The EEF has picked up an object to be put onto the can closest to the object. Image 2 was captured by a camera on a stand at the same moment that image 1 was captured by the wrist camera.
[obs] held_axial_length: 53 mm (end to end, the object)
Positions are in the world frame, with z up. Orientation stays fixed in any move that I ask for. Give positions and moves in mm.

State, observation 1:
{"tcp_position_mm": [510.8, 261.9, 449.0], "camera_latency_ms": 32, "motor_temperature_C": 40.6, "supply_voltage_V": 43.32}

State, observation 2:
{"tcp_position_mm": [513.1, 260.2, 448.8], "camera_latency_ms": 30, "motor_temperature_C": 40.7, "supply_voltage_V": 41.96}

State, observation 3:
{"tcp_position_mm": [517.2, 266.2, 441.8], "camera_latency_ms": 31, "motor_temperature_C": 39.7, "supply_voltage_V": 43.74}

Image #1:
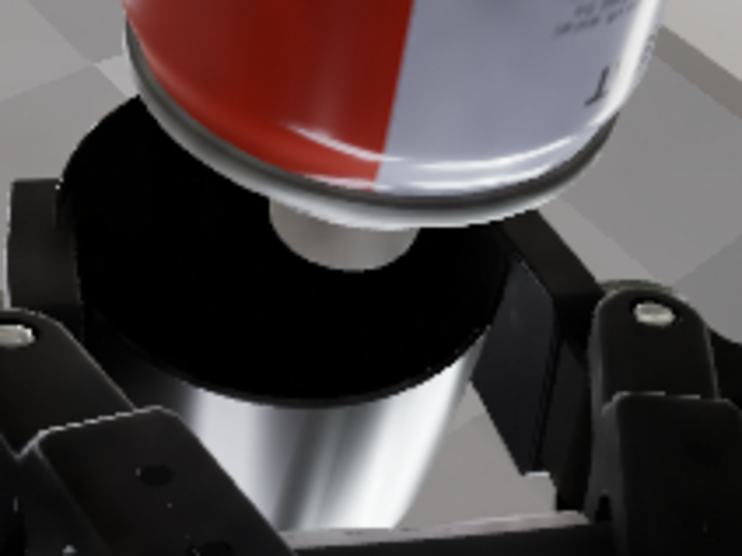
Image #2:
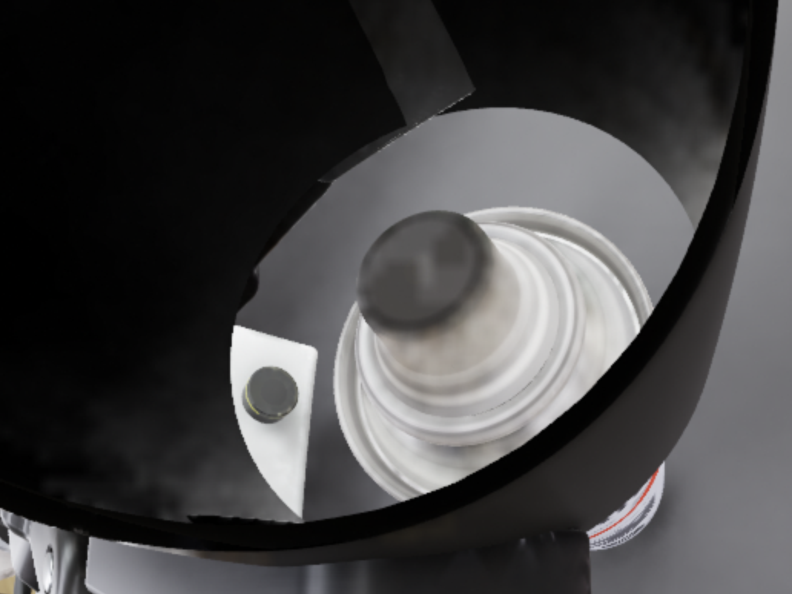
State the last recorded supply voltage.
43.74 V
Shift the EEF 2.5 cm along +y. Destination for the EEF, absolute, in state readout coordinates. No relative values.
[517.2, 291.2, 441.8]
